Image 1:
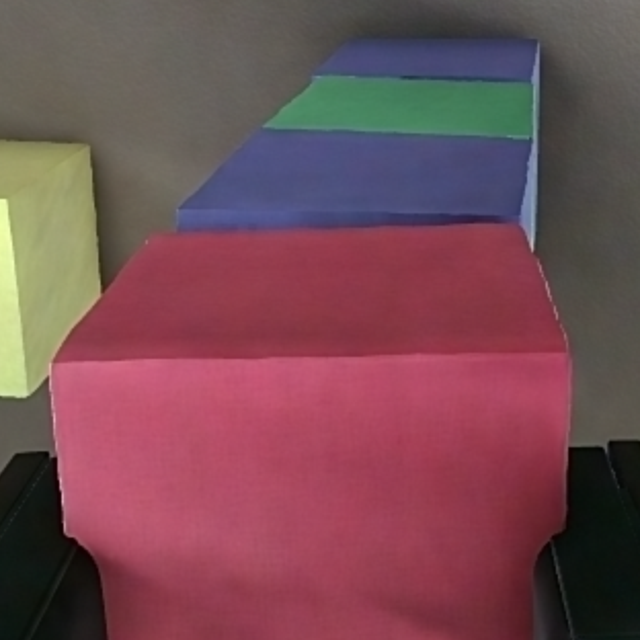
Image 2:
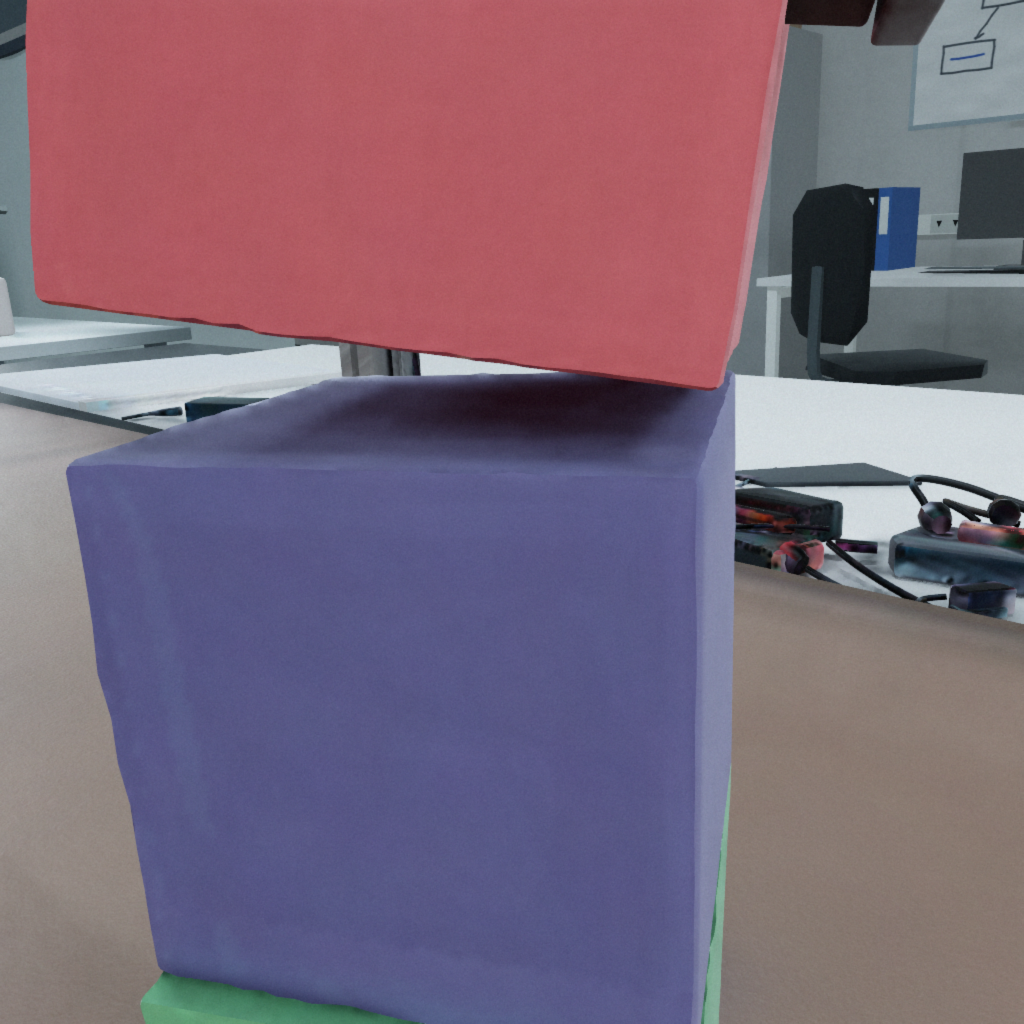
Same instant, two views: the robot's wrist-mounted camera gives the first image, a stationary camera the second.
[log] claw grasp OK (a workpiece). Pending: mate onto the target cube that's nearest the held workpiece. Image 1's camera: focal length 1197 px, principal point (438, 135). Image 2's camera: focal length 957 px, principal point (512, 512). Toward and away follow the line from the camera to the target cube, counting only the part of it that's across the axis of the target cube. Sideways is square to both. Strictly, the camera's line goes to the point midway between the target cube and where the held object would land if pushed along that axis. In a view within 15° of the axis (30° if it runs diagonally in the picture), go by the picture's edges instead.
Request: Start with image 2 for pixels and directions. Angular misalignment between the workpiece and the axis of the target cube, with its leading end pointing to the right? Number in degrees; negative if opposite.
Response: -9

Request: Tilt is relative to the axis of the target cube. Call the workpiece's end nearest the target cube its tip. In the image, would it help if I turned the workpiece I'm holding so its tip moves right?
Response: Yes

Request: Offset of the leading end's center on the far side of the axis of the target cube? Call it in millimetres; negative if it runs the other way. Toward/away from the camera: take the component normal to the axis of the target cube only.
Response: 0

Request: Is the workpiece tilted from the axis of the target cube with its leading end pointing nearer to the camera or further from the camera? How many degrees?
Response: 1° nearer

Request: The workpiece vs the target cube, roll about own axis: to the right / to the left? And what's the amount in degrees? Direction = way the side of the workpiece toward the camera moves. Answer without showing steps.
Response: 1° right

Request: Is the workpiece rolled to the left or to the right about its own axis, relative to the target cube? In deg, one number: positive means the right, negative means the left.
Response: 1
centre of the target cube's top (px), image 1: (348, 377)
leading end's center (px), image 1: (341, 400)
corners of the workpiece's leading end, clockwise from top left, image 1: (146, 230), (522, 220), (524, 558), (169, 571)
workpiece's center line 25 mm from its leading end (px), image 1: (334, 469)
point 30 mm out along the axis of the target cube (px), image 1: (313, 467)
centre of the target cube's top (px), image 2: (459, 405)
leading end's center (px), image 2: (456, 333)
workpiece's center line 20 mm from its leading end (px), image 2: (473, 142)
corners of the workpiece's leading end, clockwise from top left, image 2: (30, 304), (320, 300), (737, 352), (722, 397)
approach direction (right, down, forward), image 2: [0.04, 0.96, 0.28]
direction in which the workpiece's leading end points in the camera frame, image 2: [-0.11, 0.96, 0.25]
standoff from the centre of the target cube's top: 8 mm
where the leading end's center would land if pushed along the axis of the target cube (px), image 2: (460, 406)
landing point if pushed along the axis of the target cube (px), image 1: (350, 378)

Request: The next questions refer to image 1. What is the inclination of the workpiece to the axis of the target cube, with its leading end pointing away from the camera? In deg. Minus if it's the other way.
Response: 6
